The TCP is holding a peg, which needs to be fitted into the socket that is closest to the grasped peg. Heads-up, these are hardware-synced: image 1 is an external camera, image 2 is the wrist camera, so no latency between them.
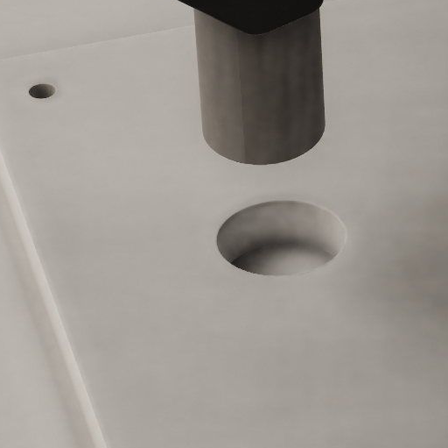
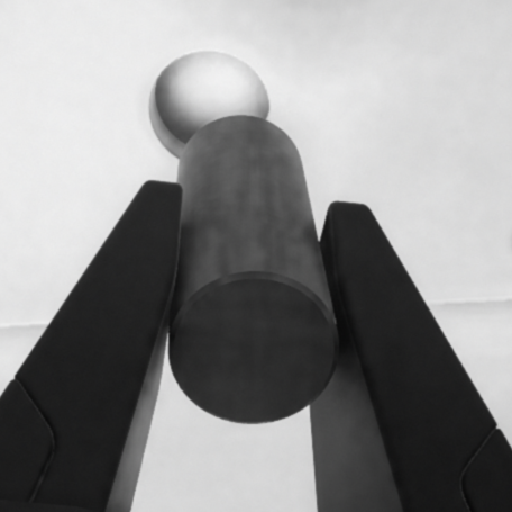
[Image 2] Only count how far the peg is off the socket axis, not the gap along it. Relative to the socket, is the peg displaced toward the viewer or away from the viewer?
Away from the viewer
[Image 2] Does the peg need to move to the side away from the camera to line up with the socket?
No
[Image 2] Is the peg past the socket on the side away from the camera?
Yes
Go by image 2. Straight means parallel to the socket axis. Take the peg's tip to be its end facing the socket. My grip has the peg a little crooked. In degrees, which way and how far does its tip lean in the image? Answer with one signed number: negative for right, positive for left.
5°
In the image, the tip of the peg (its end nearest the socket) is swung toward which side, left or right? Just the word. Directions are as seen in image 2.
left
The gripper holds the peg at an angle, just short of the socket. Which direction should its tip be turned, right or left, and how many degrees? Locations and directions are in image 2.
Right, 5 degrees
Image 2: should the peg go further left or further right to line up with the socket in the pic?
further left
